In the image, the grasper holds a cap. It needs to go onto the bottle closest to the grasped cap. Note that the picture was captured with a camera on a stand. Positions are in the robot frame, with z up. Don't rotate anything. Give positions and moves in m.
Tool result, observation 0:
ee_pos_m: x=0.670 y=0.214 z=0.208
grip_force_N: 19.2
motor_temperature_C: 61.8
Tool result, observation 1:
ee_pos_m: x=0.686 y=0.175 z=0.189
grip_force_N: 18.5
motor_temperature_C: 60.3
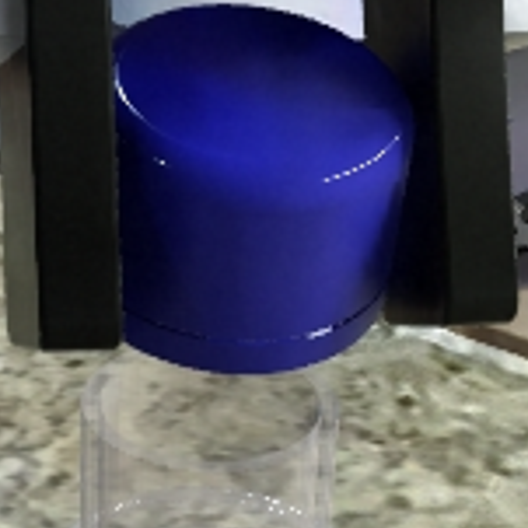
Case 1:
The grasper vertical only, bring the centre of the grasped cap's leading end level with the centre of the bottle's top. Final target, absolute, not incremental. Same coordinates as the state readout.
x=0.686 y=0.175 z=0.177
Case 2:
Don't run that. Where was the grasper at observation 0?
x=0.670 y=0.214 z=0.208
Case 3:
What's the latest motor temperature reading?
60.3 C
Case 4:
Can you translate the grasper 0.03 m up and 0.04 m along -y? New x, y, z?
x=0.686 y=0.135 z=0.219
